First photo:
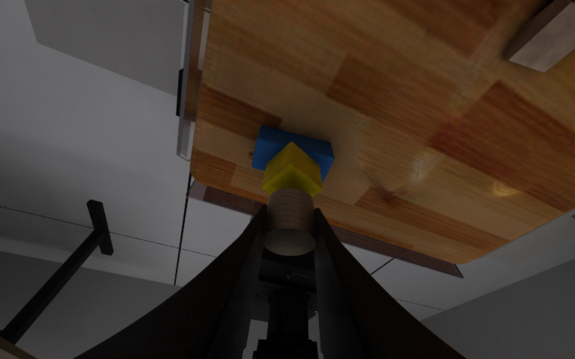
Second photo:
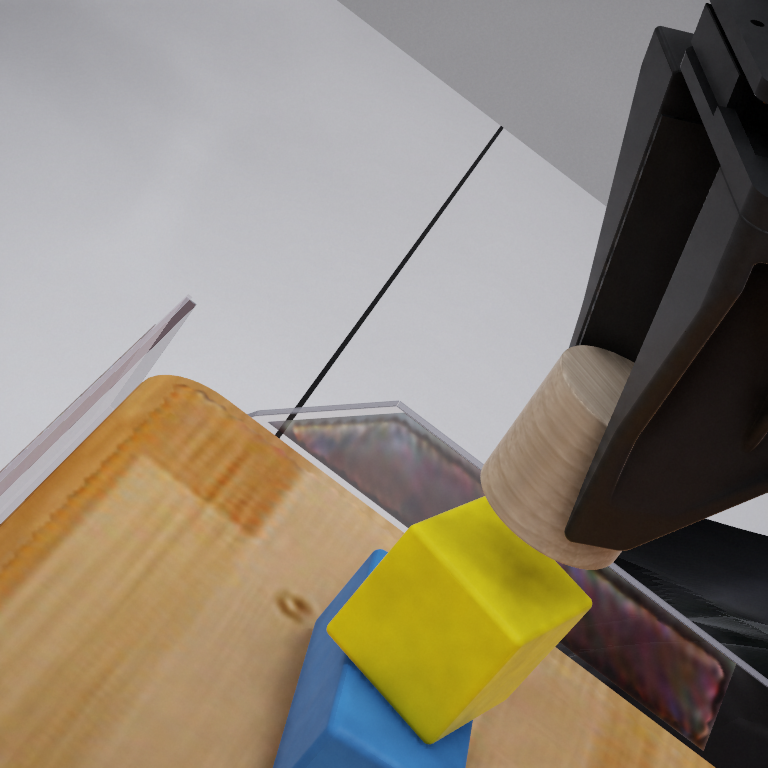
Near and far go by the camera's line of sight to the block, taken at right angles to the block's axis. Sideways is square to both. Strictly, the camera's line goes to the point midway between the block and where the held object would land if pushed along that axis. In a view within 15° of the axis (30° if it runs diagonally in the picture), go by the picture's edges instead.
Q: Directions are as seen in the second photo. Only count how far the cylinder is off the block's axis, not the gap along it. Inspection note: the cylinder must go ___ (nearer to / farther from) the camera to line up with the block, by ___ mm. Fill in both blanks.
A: Nearer to, 0.6 mm
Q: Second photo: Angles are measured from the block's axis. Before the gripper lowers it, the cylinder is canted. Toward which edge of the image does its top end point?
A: Left
